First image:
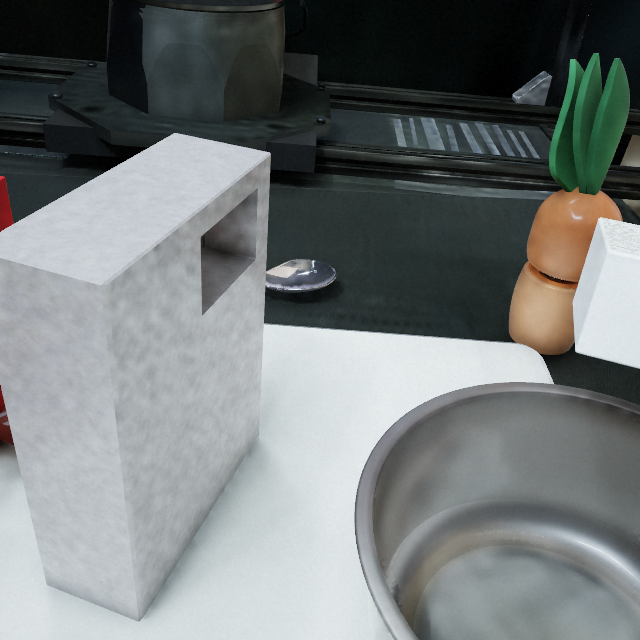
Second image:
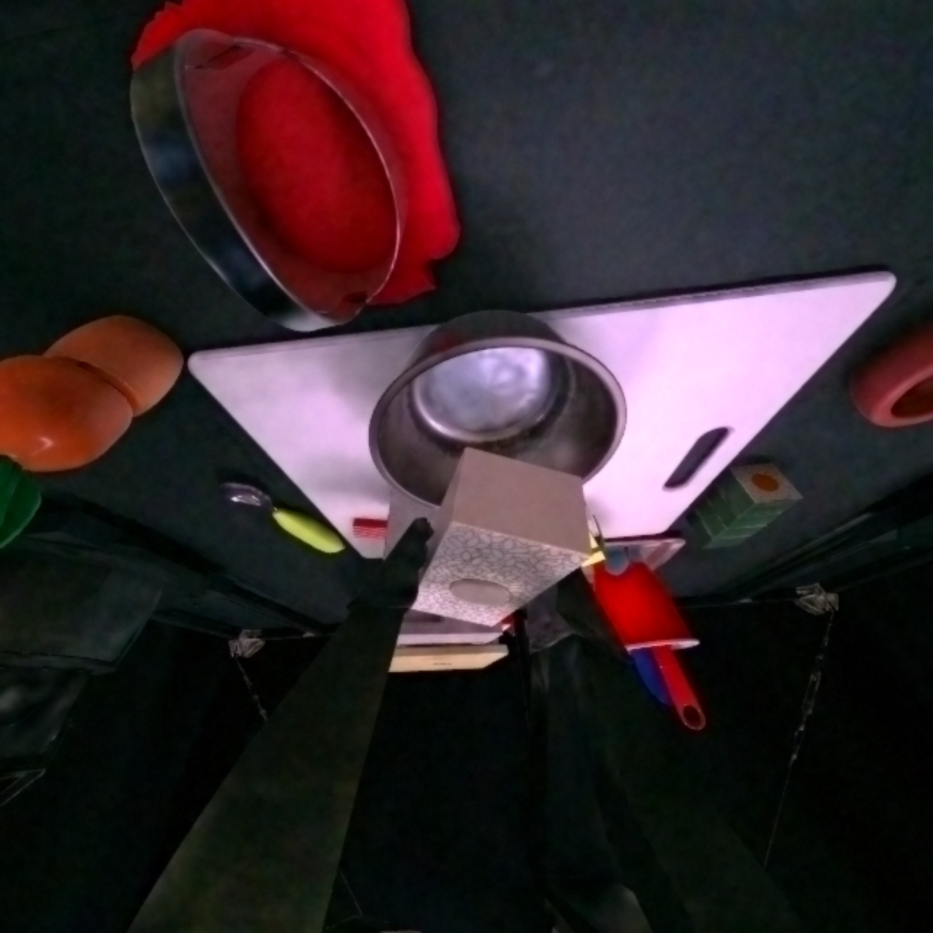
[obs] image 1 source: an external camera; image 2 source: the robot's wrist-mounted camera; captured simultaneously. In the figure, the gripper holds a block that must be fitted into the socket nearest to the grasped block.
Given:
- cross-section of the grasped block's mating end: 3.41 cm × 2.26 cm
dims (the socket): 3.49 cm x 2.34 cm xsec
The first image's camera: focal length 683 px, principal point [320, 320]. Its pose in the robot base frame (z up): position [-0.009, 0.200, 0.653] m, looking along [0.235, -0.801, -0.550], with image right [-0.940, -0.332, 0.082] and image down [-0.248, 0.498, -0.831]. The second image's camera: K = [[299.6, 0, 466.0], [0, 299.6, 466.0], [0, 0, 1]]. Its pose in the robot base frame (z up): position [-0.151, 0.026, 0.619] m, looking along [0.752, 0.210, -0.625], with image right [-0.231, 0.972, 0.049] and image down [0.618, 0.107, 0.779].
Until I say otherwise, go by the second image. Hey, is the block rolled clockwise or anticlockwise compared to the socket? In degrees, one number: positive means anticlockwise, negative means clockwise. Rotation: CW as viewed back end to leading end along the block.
-11.3
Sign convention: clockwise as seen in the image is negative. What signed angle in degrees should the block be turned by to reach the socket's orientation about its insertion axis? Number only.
11.3
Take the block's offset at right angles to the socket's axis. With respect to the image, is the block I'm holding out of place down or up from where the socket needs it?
down
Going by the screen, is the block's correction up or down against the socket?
The correction is up on the screen.
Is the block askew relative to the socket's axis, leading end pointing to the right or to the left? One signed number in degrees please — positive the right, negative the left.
-0.1
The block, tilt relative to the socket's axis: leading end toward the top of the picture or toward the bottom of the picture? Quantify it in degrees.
0.2 deg up
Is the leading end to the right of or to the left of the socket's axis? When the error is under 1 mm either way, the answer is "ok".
right
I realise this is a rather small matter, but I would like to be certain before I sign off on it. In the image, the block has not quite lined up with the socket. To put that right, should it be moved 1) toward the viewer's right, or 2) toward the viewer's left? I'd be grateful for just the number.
2
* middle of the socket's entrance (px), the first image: [231, 249]
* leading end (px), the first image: [587, 280]
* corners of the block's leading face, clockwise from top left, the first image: [598, 216], [607, 250], [574, 353], [571, 303]
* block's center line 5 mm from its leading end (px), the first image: [610, 285]
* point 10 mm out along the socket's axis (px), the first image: [264, 257]
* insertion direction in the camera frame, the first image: [-0.94, -0.25, 0.23]
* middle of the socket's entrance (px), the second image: [419, 602]
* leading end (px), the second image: [455, 588]
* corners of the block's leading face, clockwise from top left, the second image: [421, 552], [496, 570], [492, 627], [407, 608]
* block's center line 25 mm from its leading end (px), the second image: [469, 565]
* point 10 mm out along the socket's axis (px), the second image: [420, 598]
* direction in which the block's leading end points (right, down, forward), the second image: [-0.23, 0.61, 0.75]
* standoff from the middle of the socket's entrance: 90 mm
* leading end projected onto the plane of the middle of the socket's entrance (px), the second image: [426, 632]
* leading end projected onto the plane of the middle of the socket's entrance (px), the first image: [222, 196]
